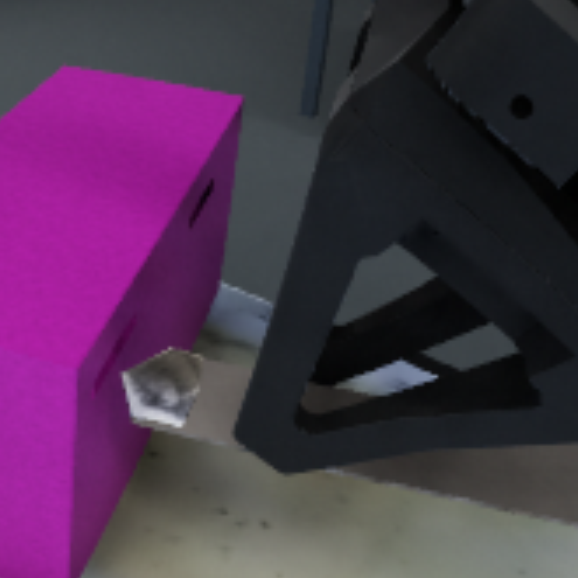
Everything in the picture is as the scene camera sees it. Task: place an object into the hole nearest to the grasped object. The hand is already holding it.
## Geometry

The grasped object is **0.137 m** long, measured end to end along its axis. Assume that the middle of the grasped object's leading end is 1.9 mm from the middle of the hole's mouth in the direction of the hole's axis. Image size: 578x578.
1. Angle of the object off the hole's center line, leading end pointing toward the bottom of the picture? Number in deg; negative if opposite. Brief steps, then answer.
Leading end at (121, 376)
50 mm back along its center line: (346, 428)
If it were straight, that would be at (344, 438)
The difference has a component of 10.2 px toward the top of the picture
At about 4.83 px/mm, that's 10.2 / 4.83 = 2.1 mm
Its rear end leans asin(2.1 / 50) = 2° that way, so its leading end points toward the bottom of the picture
So: 2
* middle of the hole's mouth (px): (115, 352)
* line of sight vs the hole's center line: 77°
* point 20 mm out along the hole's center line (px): (204, 376)
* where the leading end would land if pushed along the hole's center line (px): (113, 374)
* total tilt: 4°
